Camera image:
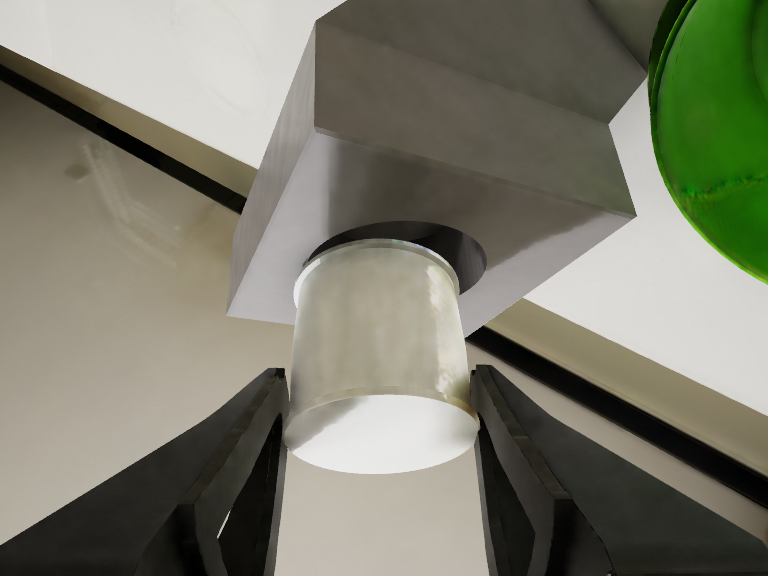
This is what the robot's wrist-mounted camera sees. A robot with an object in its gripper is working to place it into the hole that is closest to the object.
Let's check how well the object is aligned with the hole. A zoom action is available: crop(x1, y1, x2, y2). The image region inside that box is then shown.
crop(130, 160, 510, 540)
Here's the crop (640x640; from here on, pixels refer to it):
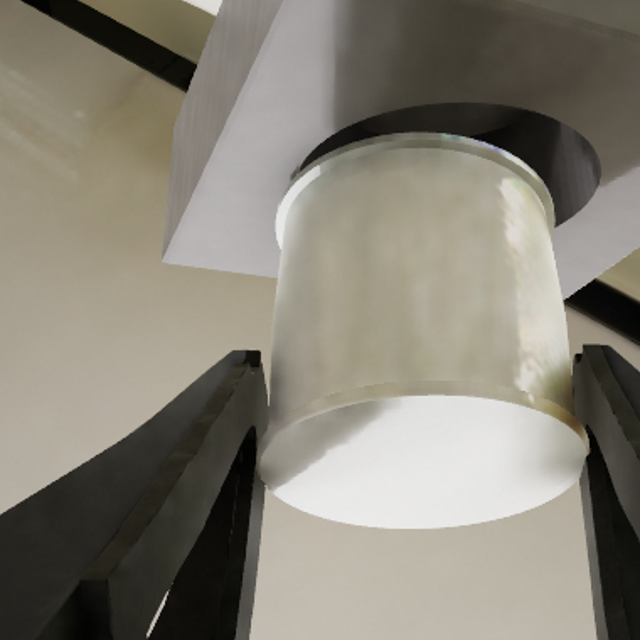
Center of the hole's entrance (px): [448, 189]
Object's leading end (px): [415, 224]
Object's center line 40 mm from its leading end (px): [422, 436]
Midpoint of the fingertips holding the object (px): [420, 376]
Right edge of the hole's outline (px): [599, 181]
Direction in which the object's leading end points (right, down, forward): [-0.03, -0.79, 0.62]
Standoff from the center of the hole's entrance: 4.4 mm
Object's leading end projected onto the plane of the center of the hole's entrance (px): [414, 202]
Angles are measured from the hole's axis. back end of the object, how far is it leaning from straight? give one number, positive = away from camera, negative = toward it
-10.0°
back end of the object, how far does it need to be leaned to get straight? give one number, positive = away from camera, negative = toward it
+10.0°
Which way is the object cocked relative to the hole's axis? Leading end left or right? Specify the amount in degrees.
Right, 0.4°
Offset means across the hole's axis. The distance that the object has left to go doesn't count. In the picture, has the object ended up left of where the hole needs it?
Yes
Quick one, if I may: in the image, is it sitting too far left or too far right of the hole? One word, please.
left
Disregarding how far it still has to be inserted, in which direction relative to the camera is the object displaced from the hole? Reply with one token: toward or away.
away
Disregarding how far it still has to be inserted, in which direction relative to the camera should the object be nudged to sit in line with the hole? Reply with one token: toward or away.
toward
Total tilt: 10.0°
